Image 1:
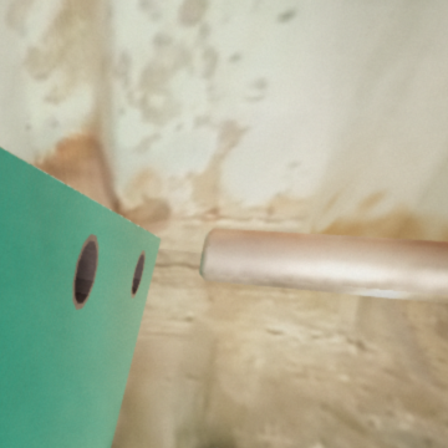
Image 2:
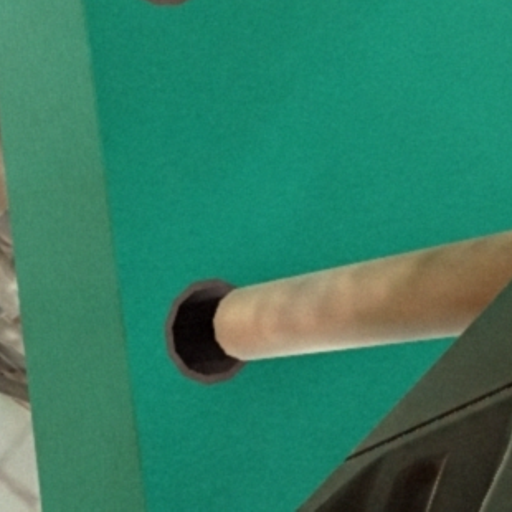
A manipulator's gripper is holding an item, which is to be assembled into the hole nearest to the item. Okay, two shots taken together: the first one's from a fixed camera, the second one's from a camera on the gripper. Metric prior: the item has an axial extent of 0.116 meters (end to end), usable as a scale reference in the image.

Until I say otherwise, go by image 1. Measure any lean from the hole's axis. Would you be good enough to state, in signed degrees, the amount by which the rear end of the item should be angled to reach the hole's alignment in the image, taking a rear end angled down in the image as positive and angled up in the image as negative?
+6°
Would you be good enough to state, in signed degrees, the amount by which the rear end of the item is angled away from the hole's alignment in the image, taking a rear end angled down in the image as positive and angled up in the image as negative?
-6°
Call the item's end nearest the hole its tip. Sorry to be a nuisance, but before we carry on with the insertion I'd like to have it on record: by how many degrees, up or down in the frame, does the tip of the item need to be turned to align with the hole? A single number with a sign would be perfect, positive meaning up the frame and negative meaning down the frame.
+6°
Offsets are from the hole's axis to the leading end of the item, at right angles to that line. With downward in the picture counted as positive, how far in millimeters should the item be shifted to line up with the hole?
+8 mm
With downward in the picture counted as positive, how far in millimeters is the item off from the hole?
-8 mm
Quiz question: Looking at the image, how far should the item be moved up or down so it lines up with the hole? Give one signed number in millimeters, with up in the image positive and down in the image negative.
-8 mm
